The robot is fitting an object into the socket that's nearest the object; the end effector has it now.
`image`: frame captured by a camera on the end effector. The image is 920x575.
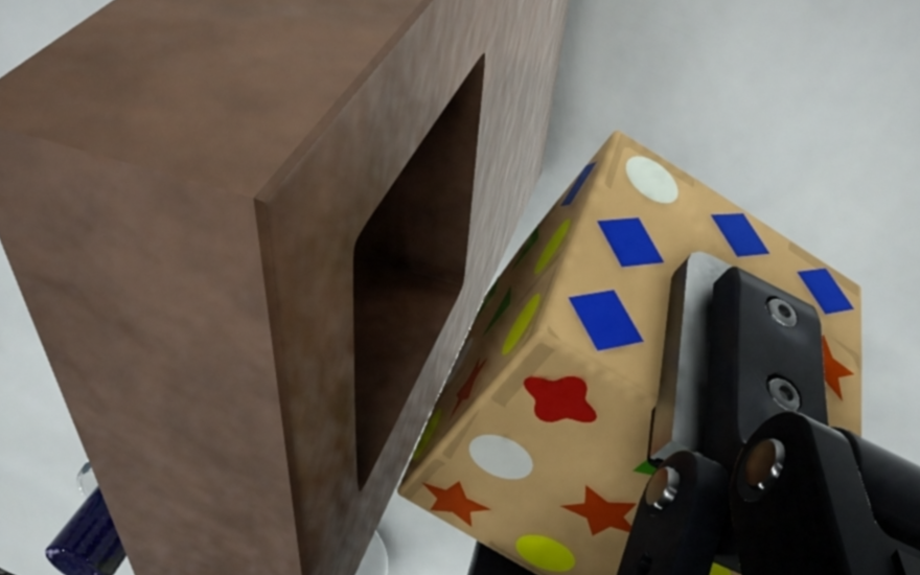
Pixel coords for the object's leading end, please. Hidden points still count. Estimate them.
(500, 308)
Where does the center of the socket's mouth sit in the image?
(422, 271)
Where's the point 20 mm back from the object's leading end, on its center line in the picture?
(596, 366)
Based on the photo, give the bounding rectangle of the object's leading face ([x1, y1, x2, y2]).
[388, 123, 614, 491]
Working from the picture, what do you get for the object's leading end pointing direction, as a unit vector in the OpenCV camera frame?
[-0.85, -0.52, -0.11]
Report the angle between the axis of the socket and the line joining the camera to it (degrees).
76
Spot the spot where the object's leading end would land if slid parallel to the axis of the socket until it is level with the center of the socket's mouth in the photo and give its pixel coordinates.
(417, 284)
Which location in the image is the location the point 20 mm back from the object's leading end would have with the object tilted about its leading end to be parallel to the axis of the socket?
(612, 340)
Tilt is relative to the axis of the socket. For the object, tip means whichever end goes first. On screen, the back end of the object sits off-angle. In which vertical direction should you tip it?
Up
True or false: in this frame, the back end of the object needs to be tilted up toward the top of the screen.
True
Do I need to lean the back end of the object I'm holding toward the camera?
Yes.
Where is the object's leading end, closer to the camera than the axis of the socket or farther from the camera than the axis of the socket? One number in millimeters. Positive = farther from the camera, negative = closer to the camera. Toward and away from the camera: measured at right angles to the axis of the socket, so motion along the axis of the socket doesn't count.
-1
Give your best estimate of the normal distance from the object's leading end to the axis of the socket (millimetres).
2
